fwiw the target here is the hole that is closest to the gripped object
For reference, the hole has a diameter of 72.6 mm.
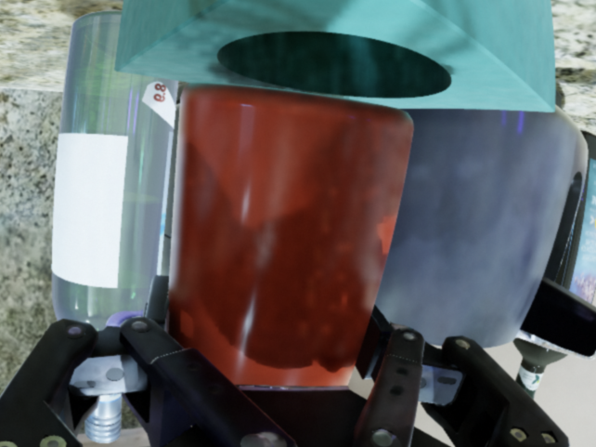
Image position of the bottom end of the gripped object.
[299, 92]
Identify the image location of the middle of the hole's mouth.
[334, 71]
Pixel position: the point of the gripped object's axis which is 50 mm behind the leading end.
[279, 243]
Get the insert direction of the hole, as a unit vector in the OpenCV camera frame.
[0.10, -0.98, -0.18]
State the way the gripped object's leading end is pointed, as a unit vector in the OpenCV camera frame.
[0.07, -0.93, -0.36]
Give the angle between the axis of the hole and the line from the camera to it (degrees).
76 degrees
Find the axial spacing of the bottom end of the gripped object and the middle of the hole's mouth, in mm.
8 mm
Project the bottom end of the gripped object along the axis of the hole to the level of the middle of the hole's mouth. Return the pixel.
[301, 67]
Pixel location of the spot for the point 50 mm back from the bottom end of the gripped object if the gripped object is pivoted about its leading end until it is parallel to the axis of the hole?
[281, 252]
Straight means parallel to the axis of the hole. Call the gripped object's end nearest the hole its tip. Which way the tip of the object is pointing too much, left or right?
It points too much to the right.
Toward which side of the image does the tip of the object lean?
Right
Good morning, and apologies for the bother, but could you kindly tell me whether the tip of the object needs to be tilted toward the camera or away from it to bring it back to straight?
Away
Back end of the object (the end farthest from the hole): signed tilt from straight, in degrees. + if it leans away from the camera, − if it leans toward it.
11°
